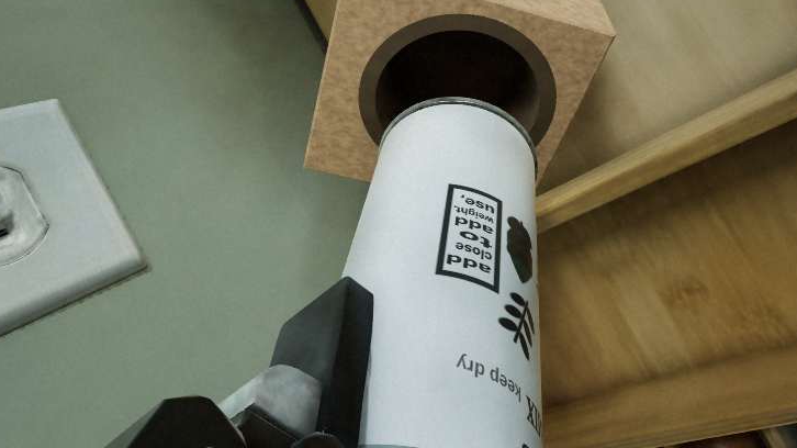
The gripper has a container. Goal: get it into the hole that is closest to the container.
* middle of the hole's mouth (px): [457, 104]
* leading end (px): [457, 164]
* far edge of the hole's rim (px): [458, 168]
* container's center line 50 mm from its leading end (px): [440, 283]
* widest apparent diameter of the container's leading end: 159 px
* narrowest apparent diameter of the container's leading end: 125 px
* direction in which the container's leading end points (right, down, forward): [0.10, -0.57, 0.82]
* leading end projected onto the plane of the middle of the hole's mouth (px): [456, 122]
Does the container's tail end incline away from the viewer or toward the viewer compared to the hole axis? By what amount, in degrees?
toward, 1°
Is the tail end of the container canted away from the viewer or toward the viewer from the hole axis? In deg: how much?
toward, 1°
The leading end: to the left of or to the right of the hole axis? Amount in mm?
left, 0.4 mm
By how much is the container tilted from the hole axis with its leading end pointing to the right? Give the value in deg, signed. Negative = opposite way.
5
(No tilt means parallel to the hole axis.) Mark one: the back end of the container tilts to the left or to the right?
left
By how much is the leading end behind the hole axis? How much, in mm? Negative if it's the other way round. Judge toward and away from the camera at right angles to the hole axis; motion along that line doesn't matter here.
7.5
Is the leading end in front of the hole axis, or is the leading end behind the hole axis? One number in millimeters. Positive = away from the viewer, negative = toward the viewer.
7.5
